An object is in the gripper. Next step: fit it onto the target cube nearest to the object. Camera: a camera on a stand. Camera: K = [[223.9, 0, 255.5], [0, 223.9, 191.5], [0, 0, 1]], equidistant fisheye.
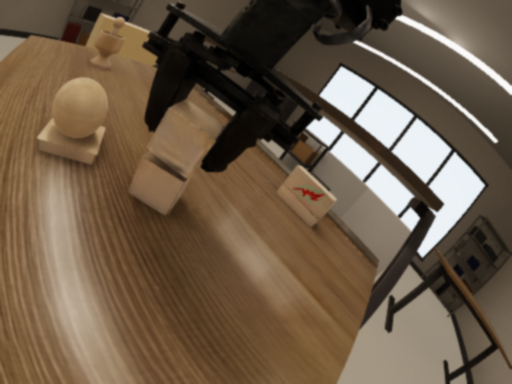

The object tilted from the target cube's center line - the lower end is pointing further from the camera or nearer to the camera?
further
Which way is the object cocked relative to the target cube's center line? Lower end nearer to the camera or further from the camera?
further
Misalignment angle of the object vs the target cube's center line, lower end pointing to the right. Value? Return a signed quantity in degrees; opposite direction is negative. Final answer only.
-5
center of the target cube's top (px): [171, 160]
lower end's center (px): [175, 154]
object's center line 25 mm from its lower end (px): [196, 122]
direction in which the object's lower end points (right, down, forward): [-0.63, 0.65, 0.43]
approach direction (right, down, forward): [-0.55, 0.73, 0.40]
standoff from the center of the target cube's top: 5.4 mm
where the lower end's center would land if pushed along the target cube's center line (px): [171, 161]
